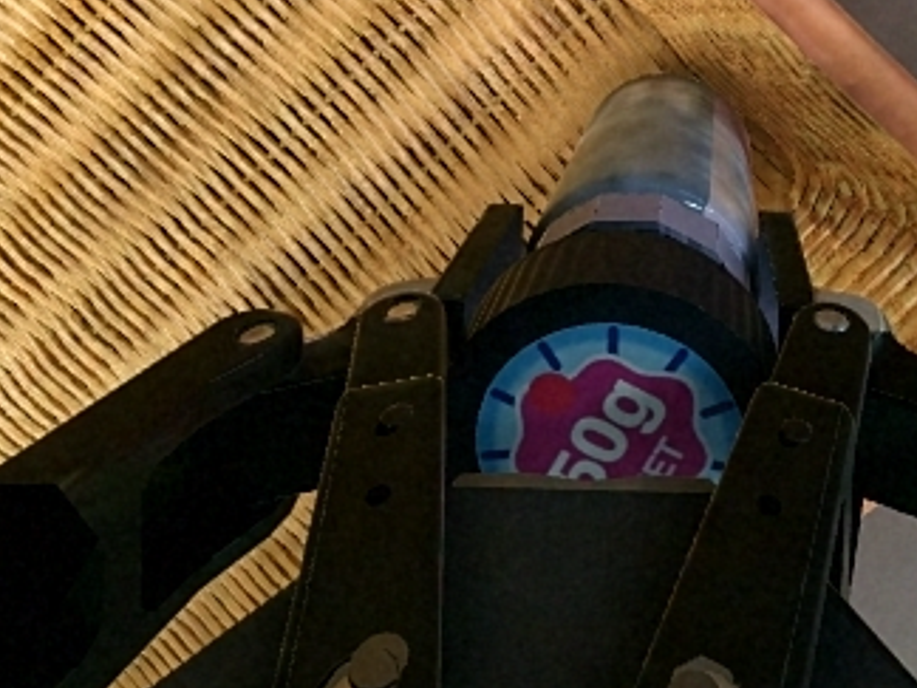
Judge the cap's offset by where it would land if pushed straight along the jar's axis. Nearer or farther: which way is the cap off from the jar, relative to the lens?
Nearer
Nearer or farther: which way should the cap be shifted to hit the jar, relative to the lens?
Farther
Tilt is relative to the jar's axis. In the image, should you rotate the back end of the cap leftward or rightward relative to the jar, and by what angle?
Leftward, 2°
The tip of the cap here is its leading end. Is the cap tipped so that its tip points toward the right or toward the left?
Its tip points toward the left.
